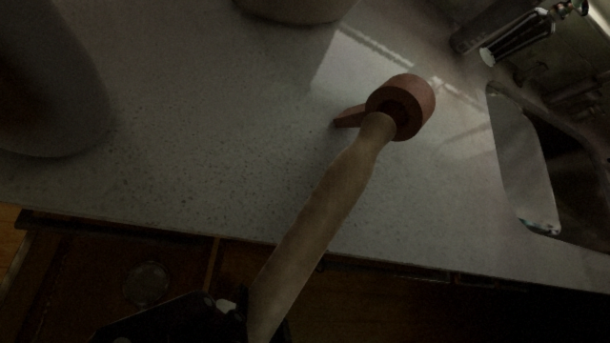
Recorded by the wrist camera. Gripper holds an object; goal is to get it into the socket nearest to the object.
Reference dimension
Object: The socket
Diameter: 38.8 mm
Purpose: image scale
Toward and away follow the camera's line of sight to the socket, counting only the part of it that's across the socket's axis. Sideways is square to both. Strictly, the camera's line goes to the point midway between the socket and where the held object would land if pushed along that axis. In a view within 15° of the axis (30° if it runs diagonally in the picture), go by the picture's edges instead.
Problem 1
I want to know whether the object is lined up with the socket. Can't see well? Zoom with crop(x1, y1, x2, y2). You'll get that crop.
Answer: crop(270, 50, 440, 220)
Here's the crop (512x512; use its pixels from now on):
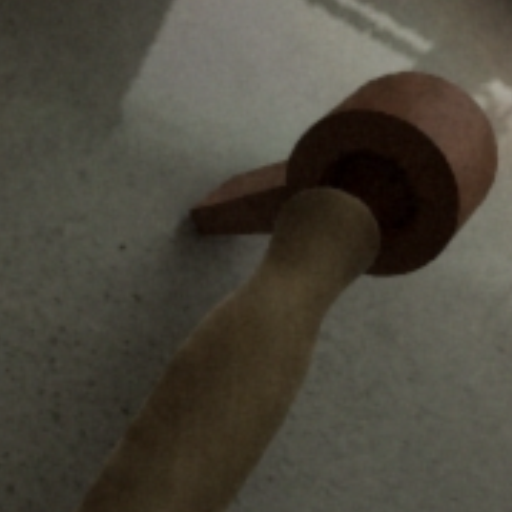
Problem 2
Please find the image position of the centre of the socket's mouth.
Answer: (365, 198)
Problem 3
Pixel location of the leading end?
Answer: (332, 226)
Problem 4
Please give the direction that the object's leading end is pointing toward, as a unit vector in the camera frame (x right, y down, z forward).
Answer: [0.53, -0.68, 0.50]
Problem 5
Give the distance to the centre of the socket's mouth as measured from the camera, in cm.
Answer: 30.0 cm
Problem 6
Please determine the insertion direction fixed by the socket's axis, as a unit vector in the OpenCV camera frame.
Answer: [0.64, -0.57, 0.52]
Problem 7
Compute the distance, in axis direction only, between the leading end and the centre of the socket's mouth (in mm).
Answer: 21.4 mm
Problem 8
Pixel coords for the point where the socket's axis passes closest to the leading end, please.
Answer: (338, 225)
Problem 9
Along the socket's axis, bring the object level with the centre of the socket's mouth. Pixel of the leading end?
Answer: (359, 200)
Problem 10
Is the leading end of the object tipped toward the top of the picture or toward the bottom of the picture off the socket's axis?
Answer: Up
